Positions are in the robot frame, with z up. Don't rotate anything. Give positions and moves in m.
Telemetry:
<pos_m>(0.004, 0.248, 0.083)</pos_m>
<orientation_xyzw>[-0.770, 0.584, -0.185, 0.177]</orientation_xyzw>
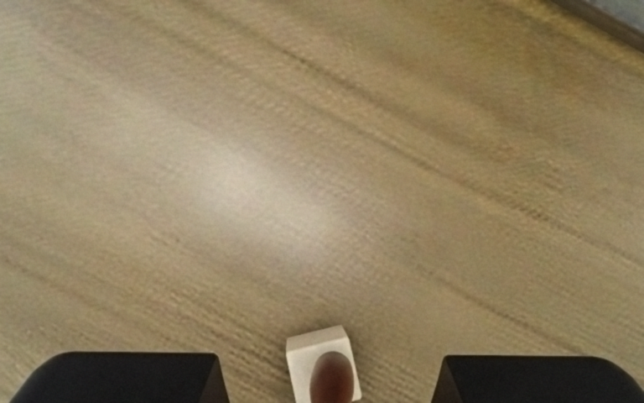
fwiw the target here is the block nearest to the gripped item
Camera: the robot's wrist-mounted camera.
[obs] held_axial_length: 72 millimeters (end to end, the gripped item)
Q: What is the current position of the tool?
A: (0.004, 0.248, 0.083)
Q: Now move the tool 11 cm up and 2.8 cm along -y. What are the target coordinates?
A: (0.004, 0.220, 0.193)
